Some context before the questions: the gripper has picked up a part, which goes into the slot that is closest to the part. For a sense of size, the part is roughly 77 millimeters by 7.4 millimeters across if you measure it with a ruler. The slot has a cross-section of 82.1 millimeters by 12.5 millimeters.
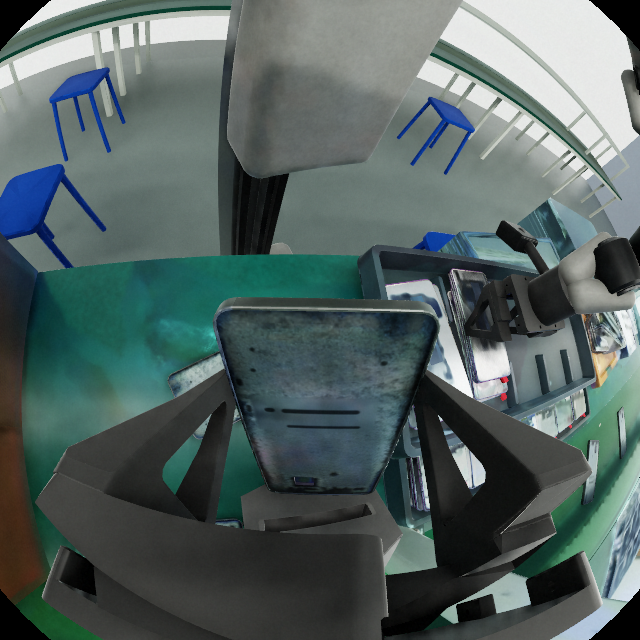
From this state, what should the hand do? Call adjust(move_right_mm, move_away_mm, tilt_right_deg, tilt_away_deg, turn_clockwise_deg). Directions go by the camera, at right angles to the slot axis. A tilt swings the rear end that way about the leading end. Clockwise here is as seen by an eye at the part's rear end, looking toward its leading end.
adjust(1.6, -13.5, 2, 21, -16)
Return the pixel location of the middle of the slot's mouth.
[319, 519]
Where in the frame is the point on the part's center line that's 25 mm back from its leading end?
[321, 478]
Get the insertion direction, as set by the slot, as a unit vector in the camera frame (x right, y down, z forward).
[-0.08, 0.96, 0.26]
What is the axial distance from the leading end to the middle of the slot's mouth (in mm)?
18.9
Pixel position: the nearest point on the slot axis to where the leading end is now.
[321, 504]
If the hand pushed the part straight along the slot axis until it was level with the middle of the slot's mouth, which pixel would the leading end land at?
[318, 505]
